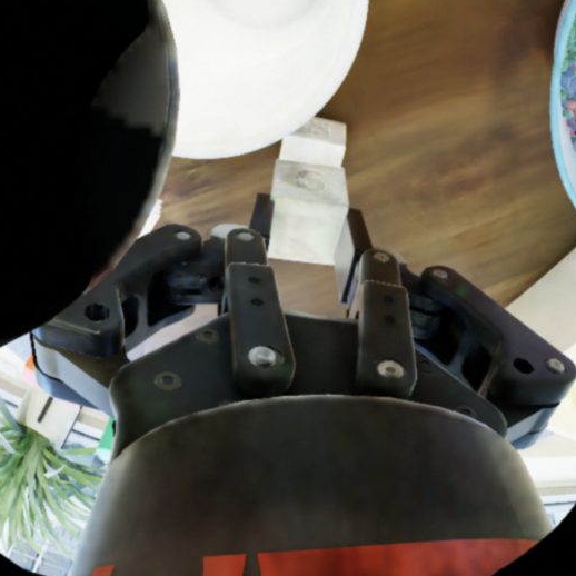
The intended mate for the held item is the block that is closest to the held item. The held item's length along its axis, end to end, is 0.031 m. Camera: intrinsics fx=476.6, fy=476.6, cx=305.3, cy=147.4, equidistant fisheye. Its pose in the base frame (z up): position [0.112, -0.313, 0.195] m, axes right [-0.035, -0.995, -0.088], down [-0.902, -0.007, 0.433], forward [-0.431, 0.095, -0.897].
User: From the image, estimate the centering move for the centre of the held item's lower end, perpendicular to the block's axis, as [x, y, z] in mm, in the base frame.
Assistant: [2.7, -0.1, 0.0]
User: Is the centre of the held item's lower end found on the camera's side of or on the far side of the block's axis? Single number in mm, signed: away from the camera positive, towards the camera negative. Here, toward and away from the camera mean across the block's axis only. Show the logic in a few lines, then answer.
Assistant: Leading end at [305, 191], block at [308, 167]
Gap along the axis ≈ 17.7 mm
Pushed straight on, it lands at [308, 172]
Its miss has a component of 4.9 px away from the camera
Scale that way ≈ 1.86 px/mm
Offset = 4.9 / 1.86 = 2.6 mm
Final answer: 2.6
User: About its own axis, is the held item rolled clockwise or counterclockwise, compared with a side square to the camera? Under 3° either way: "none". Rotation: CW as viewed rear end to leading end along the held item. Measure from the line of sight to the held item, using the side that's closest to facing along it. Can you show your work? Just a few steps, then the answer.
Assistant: Across its leading end, its midline runs from [271, 187] to [339, 196]
Square to the camera, that would run from [271, 190] to [339, 192]
So it's rolled about 6° clockwise
Final answer: clockwise
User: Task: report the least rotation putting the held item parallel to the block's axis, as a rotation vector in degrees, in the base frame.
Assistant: [-4, 0, 0]
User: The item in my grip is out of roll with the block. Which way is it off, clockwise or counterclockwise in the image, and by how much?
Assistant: Counterclockwise, by 3°.
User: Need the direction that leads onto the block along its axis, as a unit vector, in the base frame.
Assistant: [0.00, 0.00, -1.00]
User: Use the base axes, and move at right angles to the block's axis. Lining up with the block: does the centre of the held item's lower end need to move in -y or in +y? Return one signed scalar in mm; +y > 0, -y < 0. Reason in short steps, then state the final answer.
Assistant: Move right ≈ -0.4 mm, along [-0.18, -0.98, 0.00]
Move away from the camera ≈ -2.6 mm, along [-0.98, 0.18, 0.00]
y: -0.4 × -0.98 + -2.6 × 0.18 = -0.1 mm
Final answer: -0.1
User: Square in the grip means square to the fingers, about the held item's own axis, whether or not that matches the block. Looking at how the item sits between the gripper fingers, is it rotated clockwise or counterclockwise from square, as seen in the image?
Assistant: Counterclockwise
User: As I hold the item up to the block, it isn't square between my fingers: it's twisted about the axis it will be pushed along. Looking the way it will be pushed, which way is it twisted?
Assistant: Counterclockwise
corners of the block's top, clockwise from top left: [283, 133], [346, 146], [332, 200], [273, 187]
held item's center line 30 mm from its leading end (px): [304, 231]
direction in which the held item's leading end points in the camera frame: [0.02, -0.43, 0.90]
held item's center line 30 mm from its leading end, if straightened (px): [298, 231]
